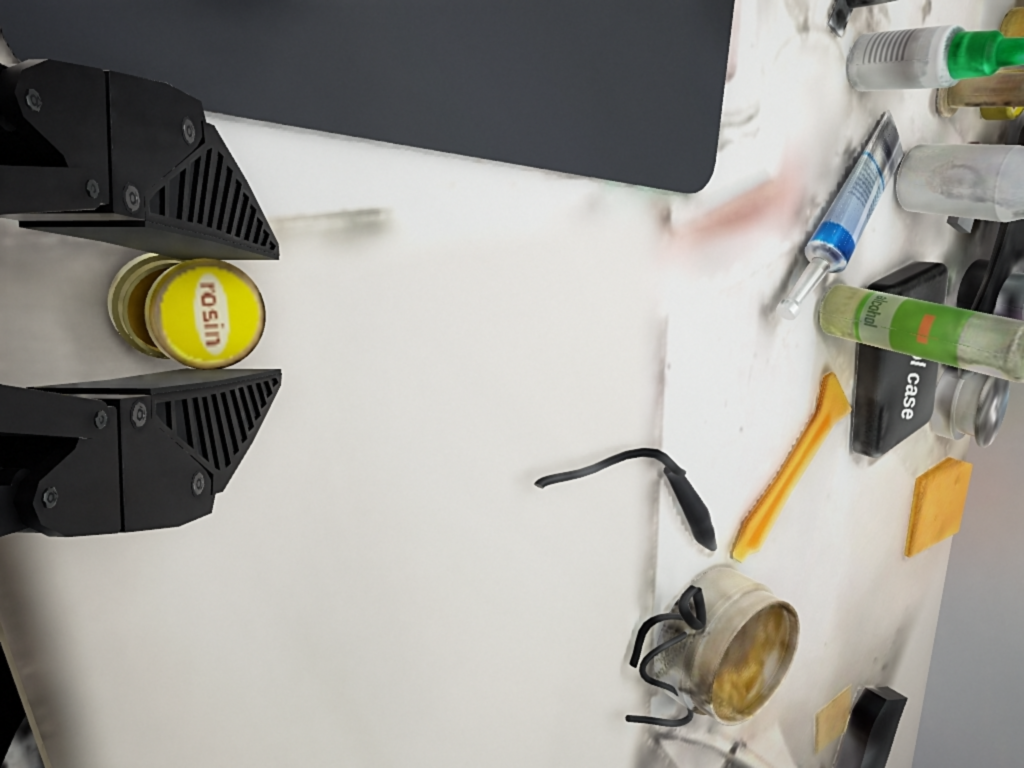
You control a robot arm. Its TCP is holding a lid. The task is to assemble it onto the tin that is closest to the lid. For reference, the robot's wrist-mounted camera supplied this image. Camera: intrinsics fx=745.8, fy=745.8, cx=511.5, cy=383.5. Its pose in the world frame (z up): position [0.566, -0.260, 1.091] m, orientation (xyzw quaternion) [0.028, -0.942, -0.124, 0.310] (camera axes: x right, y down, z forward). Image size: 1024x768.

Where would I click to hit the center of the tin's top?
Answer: [176, 311]
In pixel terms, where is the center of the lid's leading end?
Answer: [204, 314]
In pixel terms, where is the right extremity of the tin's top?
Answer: [226, 305]
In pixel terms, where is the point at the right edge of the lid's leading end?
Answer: [258, 308]
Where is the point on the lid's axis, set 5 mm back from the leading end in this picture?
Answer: [208, 314]
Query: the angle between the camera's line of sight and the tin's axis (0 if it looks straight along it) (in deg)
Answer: 15 deg
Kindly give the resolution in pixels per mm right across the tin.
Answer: 3.9
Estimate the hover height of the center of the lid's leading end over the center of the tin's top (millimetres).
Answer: 5 mm
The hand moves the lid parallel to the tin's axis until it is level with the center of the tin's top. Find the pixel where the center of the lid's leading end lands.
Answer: [199, 311]
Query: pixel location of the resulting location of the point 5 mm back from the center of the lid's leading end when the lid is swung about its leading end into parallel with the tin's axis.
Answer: [208, 318]
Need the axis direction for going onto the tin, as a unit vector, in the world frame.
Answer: [0.00, 0.00, -1.00]
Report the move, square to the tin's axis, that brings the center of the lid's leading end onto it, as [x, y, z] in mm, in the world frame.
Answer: [6.2, 0.1, 0.0]
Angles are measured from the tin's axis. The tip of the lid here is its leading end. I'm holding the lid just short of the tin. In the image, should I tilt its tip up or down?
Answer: Up
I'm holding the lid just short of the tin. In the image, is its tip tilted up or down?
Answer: Down
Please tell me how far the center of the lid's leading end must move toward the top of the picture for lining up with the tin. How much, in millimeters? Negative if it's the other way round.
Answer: 1
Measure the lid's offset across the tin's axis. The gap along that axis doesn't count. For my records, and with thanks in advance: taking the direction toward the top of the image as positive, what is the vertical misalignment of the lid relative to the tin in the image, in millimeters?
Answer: -1 mm
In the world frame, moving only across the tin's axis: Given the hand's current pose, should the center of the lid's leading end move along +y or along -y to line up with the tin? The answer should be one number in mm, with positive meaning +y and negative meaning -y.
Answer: 0
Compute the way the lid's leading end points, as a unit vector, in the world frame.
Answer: [-0.03, 0.19, -0.98]
